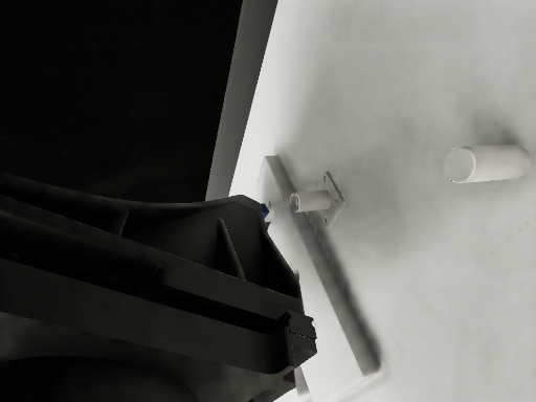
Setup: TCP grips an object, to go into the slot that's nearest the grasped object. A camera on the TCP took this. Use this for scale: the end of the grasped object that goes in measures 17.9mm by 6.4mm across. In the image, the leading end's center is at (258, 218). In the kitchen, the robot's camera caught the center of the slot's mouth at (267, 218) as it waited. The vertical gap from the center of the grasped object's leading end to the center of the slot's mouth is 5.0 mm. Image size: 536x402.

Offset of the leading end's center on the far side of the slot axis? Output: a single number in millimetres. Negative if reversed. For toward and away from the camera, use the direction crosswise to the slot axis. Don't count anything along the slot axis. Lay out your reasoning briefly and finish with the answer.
Leading end at (258, 218), slot at (267, 218)
Gap along the axis ≈ 5.0 mm
Pushed straight in, it lands at (267, 217)
Its miss has a component of 0.2 px farther from the camera
Scale that way ≈ 0.68 px/mm
Offset = 0.2 / 0.68 = 0.3 mm
=> 0.3
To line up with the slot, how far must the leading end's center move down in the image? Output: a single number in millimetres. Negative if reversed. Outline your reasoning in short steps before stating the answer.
Leading end at (258, 218), slot at (267, 218)
Gap along the axis ≈ 5.0 mm
Pushed straight in, it lands at (267, 217)
Its miss has a component of 0.8 px up in the image
Scale that way ≈ 1.79 px/mm
Offset = 0.8 / 1.79 = 0.4 mm
=> 0.4
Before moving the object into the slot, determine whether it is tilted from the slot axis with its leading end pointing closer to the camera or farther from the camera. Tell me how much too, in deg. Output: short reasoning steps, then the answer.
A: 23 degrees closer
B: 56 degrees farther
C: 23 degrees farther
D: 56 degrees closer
Leading end at (258, 218)
10 mm back along its center line: (245, 218)
If it were straight, that would be at (241, 220)
The difference has a component of 2.3 px closer to the camera
At about 0.59 px/mm, that's 2.3 / 0.59 = 3.9 mm
Its tail end leans asin(3.9 / 10) = 23° that way, so its leading end points farther from the camera
=> C
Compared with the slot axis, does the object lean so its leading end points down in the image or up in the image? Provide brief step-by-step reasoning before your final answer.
Leading end at (258, 218)
10 mm back along its center line: (245, 218)
If it were straight, that would be at (241, 220)
The difference has a component of 1.1 px up in the image
At about 1.86 px/mm, that's 1.1 / 1.86 = 0.6 mm
Its tail end leans asin(0.6 / 10) = 3° that way, so its leading end points down in the image
=> Down
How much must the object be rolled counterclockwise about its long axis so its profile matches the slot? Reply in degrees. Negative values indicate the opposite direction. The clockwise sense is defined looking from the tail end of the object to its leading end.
-2
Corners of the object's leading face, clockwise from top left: (264, 203), (269, 211), (253, 232), (248, 224)
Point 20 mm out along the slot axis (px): (233, 222)
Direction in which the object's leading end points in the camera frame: [0.70, 0.02, 0.71]
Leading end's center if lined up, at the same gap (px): (259, 219)
